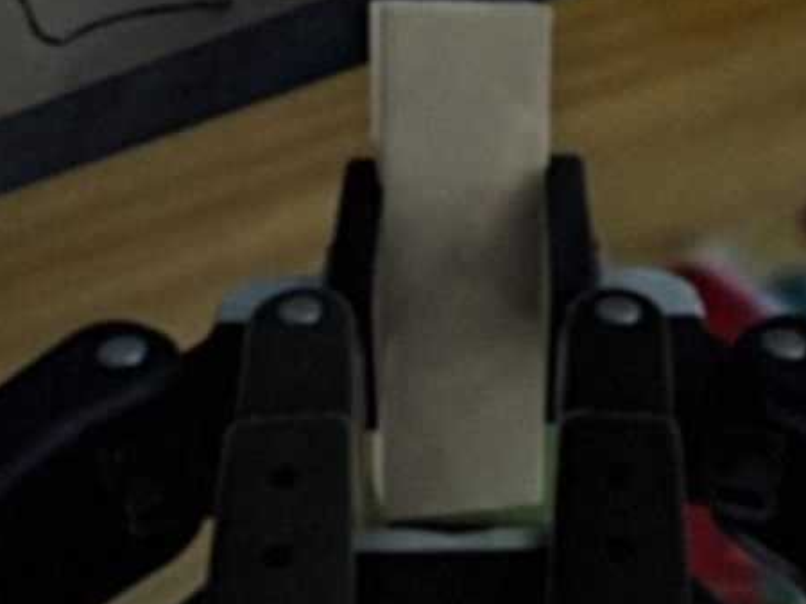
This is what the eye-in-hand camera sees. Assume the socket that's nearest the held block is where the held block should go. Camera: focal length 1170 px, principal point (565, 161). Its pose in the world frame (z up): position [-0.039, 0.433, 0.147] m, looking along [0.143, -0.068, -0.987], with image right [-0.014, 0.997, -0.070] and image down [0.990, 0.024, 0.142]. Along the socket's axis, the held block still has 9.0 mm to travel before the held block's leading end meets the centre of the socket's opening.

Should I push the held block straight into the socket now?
Not yet. Twist the held block 18° clockwise, as seen from its rear end. Then guide it straight in.

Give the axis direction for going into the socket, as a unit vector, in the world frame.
[1.00, 0.00, 0.00]

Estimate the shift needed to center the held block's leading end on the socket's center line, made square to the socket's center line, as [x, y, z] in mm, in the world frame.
[0.0, 0.3, -0.5]

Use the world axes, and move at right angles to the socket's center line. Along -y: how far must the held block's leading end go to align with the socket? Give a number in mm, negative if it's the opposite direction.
0

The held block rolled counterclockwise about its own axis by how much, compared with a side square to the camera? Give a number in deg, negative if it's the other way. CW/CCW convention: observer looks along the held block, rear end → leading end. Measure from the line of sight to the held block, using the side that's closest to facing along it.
+10

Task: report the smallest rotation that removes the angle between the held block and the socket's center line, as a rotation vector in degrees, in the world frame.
[0, -2, 0]

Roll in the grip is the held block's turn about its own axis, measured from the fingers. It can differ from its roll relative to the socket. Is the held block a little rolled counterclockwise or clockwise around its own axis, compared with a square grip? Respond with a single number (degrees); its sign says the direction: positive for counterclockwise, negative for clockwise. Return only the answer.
+11
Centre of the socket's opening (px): (458, 546)
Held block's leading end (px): (456, 492)
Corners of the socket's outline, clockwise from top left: (387, 520), (544, 526), (536, 574), (366, 567)
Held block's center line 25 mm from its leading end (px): (457, 337)
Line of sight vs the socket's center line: 64°
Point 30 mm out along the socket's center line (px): (458, 360)
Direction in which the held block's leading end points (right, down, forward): [-0.02, 0.99, 0.17]
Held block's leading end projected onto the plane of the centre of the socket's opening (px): (456, 547)
